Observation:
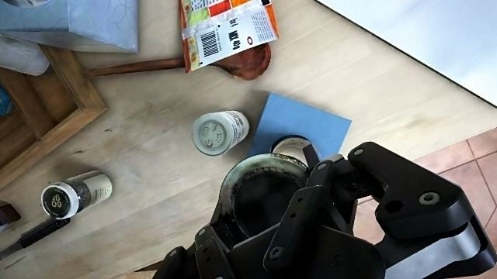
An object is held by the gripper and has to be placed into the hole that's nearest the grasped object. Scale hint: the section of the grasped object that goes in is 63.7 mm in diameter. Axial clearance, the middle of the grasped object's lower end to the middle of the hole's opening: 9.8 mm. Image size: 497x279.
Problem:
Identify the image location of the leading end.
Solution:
(295,161)
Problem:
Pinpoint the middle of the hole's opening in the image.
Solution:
(293,158)
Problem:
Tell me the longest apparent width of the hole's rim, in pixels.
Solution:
50 px
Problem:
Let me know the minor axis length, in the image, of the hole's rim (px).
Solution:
47 px
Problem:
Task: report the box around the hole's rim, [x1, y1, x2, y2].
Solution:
[268, 134, 318, 181]
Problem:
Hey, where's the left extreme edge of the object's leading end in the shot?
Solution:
(270,160)
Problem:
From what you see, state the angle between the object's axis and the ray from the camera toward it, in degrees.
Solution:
9.2°
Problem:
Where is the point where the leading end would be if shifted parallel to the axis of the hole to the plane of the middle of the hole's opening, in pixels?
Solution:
(295,159)
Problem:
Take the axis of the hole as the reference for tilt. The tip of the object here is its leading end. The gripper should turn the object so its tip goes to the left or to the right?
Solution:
So the tip goes to the left.
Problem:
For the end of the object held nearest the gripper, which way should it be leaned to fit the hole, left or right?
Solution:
right
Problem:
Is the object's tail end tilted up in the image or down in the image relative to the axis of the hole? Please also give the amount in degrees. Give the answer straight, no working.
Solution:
Up, 4.1°
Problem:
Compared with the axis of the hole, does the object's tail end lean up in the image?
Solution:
Yes
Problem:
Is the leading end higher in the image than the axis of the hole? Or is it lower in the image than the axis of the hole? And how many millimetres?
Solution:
Lower, 1.5 mm
